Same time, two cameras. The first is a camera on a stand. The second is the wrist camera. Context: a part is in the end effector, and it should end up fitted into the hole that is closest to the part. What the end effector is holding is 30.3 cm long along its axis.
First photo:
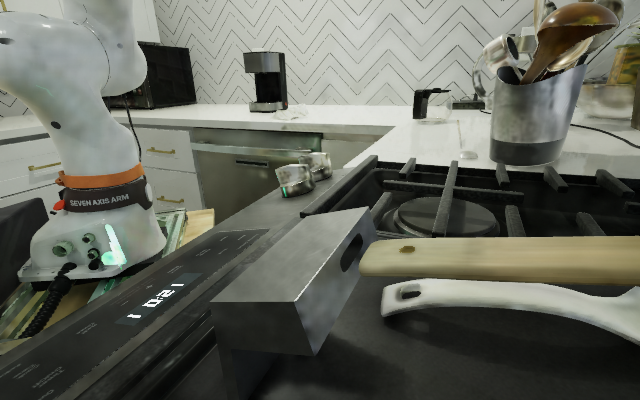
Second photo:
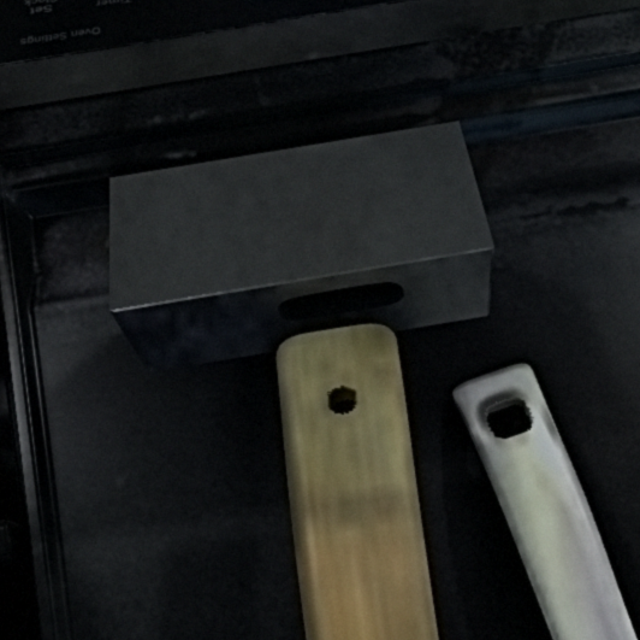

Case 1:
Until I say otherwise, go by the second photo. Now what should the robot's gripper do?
Tilt the part's rear end 4° toward the camera, pivoting on its leading end. Shift the part 2 mm right and 2 mm toward the camera. Then slide it straight in.
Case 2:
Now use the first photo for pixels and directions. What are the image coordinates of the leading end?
[366, 257]
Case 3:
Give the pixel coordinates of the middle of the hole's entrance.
[352, 251]
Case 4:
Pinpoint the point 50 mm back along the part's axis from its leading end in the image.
[499, 256]
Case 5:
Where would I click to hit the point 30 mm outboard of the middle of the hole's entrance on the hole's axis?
[420, 244]
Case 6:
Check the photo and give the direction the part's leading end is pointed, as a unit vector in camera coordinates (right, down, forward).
[-0.87, 0.09, 0.49]
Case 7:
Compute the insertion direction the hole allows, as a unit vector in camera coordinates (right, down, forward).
[-0.86, 0.16, 0.49]
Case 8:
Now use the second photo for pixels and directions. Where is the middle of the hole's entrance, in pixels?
[340, 301]
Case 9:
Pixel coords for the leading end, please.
[334, 335]
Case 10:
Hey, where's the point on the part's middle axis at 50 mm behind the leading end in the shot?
[364, 551]
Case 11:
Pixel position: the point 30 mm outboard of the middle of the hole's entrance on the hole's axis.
[359, 416]
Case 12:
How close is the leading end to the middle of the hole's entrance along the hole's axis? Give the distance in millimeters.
7 mm
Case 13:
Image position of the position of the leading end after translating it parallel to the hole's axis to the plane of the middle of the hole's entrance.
[330, 310]
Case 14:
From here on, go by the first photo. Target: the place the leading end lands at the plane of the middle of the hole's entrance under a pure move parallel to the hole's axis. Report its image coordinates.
[351, 258]
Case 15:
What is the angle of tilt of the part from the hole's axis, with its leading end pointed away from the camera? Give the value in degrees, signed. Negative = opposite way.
-1
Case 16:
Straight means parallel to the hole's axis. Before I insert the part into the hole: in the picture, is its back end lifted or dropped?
Dropped
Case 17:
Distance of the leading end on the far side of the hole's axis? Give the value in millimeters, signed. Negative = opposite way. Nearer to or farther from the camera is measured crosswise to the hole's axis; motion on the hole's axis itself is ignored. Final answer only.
-1
